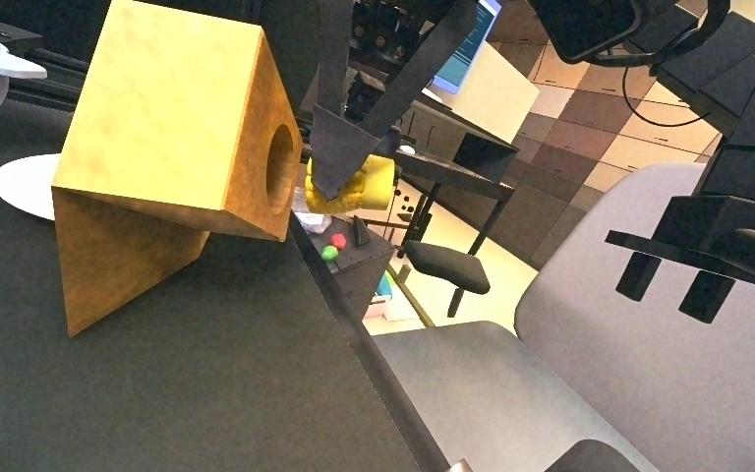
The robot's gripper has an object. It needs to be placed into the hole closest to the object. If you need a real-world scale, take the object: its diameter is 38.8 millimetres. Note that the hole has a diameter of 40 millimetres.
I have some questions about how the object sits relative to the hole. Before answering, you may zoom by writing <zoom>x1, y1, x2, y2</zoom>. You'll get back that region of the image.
<zoom>210, 60, 420, 270</zoom>
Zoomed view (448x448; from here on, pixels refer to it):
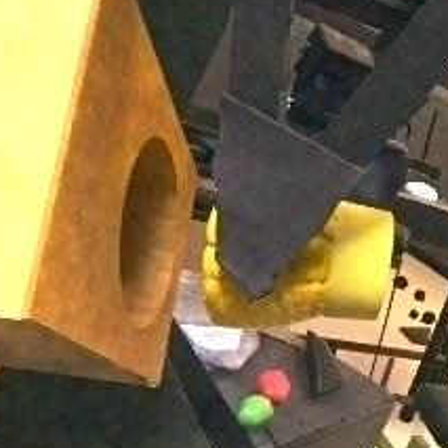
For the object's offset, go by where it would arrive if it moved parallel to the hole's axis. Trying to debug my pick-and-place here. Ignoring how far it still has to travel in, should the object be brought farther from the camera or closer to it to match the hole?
Closer
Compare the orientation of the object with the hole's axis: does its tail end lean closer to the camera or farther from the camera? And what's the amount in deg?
0°
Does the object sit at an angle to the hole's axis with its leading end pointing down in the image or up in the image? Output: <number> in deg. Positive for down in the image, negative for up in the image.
1
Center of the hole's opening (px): (153, 235)
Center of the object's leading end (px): (219, 243)
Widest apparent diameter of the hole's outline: 192 px
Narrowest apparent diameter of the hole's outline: 57 px
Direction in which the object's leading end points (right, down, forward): [-0.99, -0.13, -0.08]
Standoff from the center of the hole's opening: 12.0 mm
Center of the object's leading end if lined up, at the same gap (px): (209, 244)
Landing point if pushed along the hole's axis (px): (166, 234)
